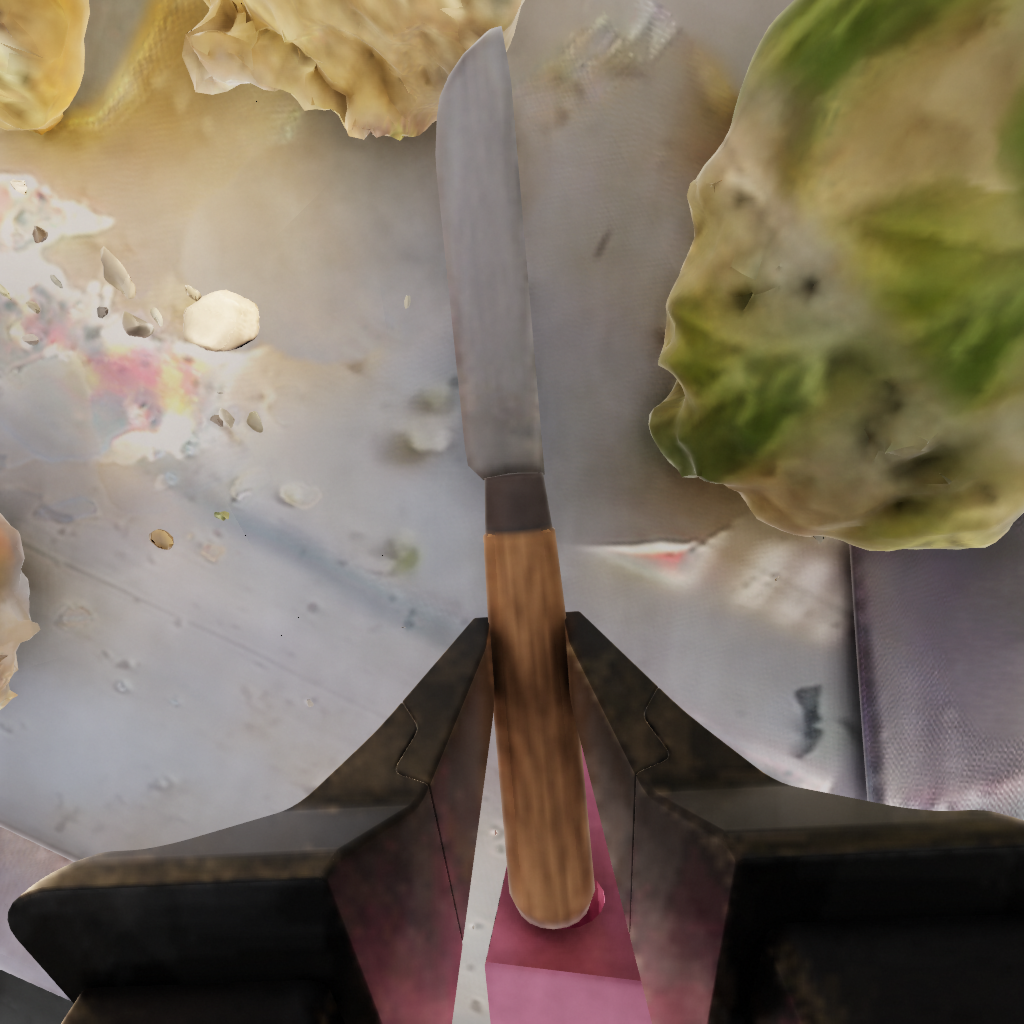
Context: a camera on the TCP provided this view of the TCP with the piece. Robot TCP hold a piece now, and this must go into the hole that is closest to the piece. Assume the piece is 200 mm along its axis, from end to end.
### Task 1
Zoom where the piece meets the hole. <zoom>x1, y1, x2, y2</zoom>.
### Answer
<zoom>340, 614, 750, 1024</zoom>
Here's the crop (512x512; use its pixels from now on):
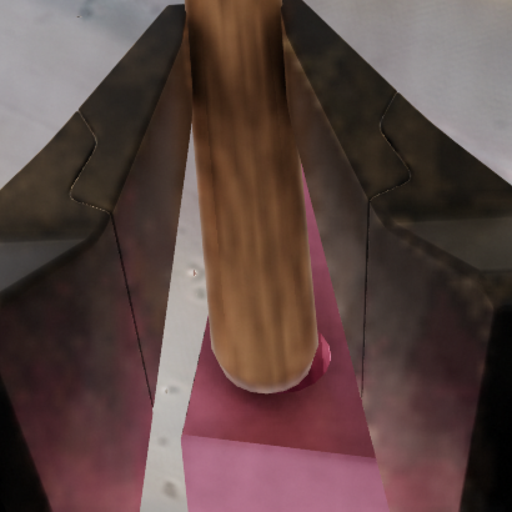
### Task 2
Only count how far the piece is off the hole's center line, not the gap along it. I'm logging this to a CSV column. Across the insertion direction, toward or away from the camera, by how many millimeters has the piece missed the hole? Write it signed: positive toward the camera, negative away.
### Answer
5.0
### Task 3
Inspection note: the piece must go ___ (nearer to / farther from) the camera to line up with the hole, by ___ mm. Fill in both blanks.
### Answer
Farther from, 5.0 mm
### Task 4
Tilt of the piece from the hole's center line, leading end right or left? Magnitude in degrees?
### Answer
0°
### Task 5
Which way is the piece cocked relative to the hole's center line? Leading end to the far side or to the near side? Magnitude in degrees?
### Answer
1° to the far side
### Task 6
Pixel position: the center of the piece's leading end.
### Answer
(266, 363)
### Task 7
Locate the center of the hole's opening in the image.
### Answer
(277, 353)
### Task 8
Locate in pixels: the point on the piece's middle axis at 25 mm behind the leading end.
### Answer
(255, 249)
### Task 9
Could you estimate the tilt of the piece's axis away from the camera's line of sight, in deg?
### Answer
43
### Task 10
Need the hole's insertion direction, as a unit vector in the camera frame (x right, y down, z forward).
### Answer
[0.09, 0.99, 0.09]
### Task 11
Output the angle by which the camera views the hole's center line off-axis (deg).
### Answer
44
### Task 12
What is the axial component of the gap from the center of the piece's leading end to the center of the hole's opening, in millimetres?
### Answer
3.0
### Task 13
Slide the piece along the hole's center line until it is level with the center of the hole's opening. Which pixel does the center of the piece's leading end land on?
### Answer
(268, 377)
